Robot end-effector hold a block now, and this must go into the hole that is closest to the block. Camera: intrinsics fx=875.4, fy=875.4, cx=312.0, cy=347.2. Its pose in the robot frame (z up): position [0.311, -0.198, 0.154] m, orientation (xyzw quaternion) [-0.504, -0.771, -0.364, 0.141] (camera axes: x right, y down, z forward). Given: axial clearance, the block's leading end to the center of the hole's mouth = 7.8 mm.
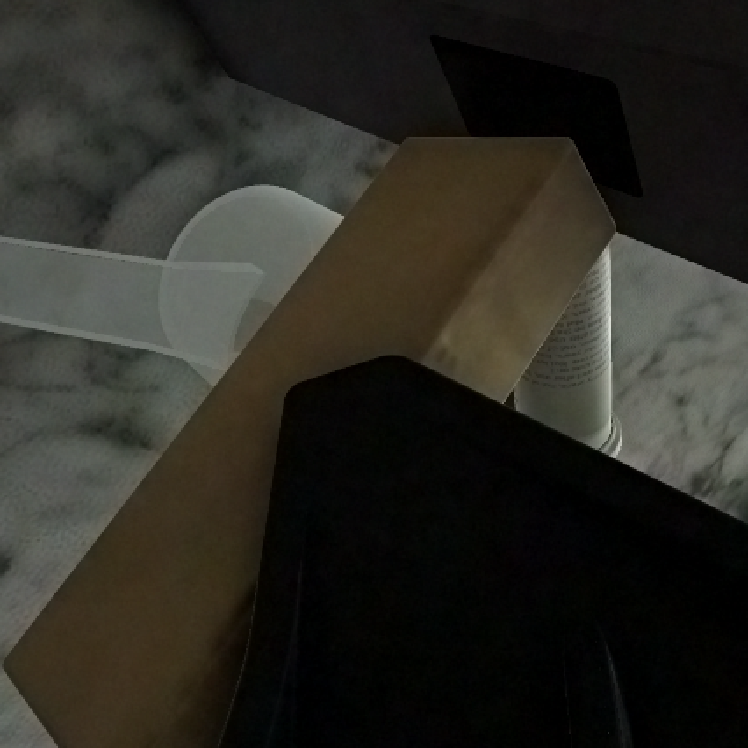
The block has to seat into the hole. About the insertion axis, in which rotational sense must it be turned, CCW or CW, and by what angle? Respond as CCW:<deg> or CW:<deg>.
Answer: CW:10
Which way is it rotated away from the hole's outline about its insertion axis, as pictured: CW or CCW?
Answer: CCW
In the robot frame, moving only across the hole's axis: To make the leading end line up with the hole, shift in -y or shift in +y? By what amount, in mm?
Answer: 2 mm -y
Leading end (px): (508, 178)
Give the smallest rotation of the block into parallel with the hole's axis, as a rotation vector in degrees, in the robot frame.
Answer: [4, 9, 0]
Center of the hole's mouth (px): (532, 113)
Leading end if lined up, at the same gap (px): (488, 158)
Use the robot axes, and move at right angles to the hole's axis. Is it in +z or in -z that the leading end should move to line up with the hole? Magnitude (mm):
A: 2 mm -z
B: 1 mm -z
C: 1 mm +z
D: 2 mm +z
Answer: A
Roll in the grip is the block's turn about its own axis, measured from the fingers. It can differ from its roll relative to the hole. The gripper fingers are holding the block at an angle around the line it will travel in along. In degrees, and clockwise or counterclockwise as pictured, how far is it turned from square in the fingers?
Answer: 8 degrees, counterclockwise
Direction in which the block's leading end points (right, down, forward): [0.57, -0.77, 0.27]
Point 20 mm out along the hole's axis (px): (417, 231)
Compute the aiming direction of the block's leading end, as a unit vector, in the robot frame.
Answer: [-0.90, 0.40, -0.17]
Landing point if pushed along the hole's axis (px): (551, 133)
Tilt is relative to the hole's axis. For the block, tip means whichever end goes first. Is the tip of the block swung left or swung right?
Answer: It's swung left.
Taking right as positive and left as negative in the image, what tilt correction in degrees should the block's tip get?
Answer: 7°
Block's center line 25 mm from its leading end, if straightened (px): (362, 331)
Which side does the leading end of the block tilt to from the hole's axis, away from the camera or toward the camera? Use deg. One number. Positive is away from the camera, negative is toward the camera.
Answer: 7
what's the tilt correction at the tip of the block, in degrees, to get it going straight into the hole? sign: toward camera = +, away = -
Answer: +7°
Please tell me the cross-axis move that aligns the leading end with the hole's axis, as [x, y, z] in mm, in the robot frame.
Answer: [-1.0, -2.2, -2.2]
